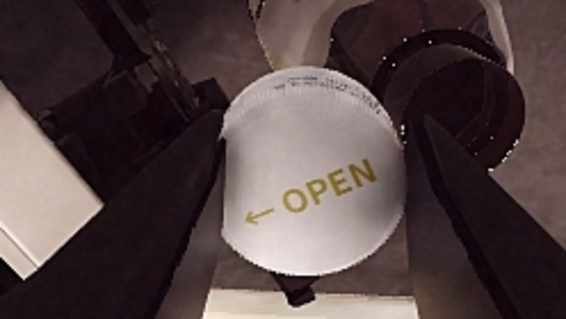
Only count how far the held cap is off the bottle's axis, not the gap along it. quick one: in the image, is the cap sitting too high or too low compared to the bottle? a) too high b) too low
b

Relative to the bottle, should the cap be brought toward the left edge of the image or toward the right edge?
It should be brought toward the right edge.

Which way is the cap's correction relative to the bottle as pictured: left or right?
Right

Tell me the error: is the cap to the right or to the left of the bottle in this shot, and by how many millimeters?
To the left, 30.9 millimeters

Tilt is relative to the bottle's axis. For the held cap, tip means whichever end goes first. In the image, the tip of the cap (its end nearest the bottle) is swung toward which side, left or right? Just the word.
right

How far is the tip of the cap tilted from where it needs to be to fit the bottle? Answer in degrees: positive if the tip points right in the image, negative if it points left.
+7.7°
